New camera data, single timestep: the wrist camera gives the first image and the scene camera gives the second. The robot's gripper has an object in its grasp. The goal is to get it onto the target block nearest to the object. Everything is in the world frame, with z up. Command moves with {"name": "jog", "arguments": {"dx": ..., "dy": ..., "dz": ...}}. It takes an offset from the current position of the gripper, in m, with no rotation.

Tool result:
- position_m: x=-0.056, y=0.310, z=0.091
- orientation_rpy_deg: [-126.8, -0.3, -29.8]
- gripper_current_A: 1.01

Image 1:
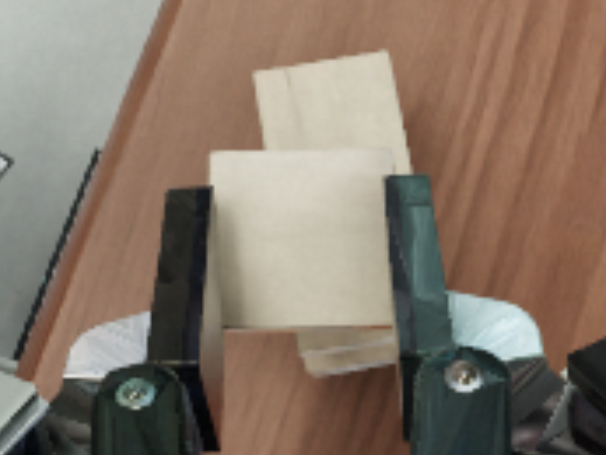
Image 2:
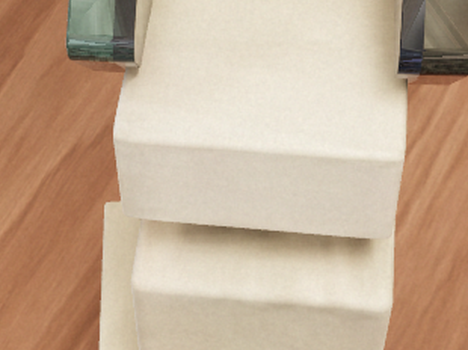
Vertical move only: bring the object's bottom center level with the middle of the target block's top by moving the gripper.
{"name": "jog", "arguments": {"dx": 0.000, "dy": 0.000, "dz": -0.006}}
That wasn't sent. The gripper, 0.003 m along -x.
{"name": "jog", "arguments": {"dx": -0.003, "dy": 0.000, "dz": 0.000}}
